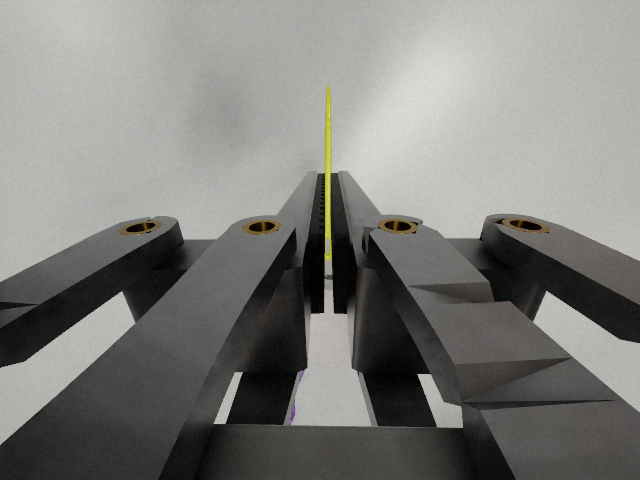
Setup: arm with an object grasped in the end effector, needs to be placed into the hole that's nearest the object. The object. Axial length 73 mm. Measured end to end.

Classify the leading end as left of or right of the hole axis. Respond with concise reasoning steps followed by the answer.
Leading end at (327, 260), hole at (329, 277)
Gap along the axis ≈ 6.6 mm
Pushed straight in, it lands at (326, 272)
Its miss has a component of 4.3 px left
Scale that way ≈ 2.08 px/mm
Offset = 4.3 / 2.08 = 2.1 mm
Answer: Left

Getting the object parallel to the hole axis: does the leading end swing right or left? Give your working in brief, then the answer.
Leading end at (327, 260)
50 mm back along its center line: (328, 150)
If it were straight, that would be at (340, 151)
The difference has a component of 12.9 px left
At about 2.52 px/mm, that's 12.9 / 2.52 = 5.1 mm
Its rear end leans asin(5.1 / 50) = 6° that way, so its leading end points right
Answer: Left

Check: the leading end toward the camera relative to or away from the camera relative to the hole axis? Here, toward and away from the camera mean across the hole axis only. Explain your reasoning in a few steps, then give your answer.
Leading end at (327, 260), hole at (329, 277)
Gap along the axis ≈ 6.6 mm
Pushed straight in, it lands at (326, 272)
Its miss has a component of 4.2 px away from the camera
Scale that way ≈ 1.12 px/mm
Offset = 4.2 / 1.12 = 3.8 mm
Answer: Away

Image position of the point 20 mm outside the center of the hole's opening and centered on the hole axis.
(334, 239)

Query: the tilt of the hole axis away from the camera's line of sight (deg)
57°

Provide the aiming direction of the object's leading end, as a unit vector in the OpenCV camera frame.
[0.01, 0.91, 0.42]
